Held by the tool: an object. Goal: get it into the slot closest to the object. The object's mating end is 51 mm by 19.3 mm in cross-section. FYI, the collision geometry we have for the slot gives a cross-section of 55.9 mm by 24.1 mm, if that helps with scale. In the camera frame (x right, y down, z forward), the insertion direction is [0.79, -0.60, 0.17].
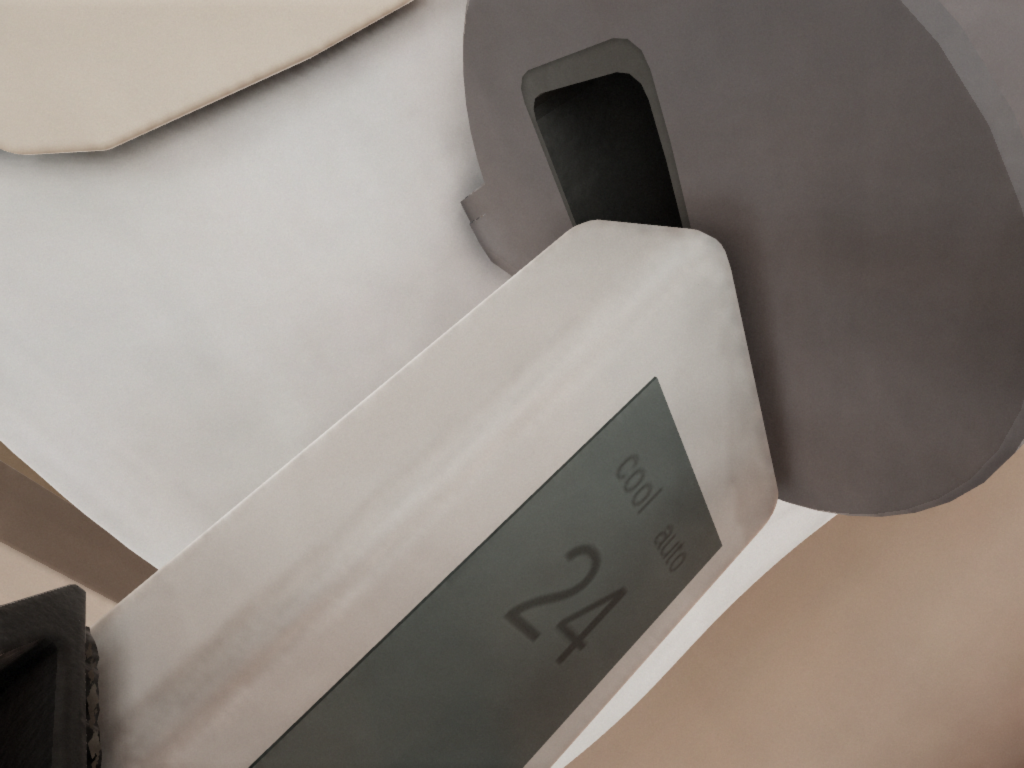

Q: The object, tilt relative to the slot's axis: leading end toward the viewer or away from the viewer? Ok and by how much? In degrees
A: 1° away
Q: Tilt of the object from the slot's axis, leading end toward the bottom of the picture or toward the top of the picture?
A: Up
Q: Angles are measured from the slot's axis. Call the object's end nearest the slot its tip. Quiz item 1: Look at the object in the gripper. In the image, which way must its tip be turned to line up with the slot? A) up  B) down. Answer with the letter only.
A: B
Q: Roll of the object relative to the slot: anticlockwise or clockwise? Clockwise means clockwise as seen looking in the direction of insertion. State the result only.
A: Clockwise
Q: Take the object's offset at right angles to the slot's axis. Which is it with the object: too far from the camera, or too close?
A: Too close to the camera, 6 mm.
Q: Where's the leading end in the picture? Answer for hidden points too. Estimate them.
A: [704, 370]
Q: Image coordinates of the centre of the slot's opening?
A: [638, 278]
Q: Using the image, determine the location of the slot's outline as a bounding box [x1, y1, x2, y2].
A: [527, 64, 733, 432]
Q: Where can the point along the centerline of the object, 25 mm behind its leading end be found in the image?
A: [574, 498]
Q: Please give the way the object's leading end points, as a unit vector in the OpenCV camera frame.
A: [0.73, -0.65, 0.19]
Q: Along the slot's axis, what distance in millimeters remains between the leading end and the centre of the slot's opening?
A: 5 mm
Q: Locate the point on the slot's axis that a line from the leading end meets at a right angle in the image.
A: [615, 295]
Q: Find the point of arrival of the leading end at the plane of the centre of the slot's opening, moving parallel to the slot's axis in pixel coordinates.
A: [728, 349]
